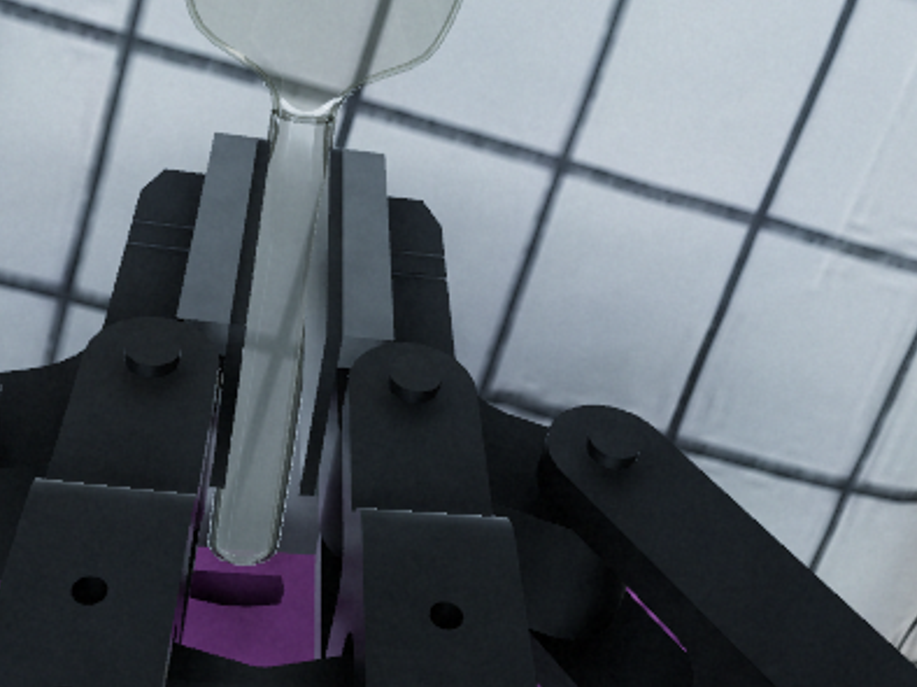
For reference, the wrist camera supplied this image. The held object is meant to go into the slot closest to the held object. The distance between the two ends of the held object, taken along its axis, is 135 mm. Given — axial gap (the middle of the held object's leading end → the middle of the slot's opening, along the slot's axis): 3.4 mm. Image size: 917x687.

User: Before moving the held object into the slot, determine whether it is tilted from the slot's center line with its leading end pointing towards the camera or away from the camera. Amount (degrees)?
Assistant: away, 1°
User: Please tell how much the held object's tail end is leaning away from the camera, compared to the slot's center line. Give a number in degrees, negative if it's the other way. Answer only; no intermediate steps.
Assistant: -1
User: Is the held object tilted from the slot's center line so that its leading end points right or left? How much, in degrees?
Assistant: 0°
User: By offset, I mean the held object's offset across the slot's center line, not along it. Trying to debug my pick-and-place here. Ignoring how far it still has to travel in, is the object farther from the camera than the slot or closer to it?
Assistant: Farther
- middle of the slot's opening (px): [235, 589]
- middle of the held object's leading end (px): [241, 563]
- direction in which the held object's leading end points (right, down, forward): [-0.18, 0.78, 0.60]
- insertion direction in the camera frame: [-0.19, 0.79, 0.59]
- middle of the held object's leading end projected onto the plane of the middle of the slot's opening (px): [239, 577]
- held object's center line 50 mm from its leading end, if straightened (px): [273, 327]
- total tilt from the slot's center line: 1°
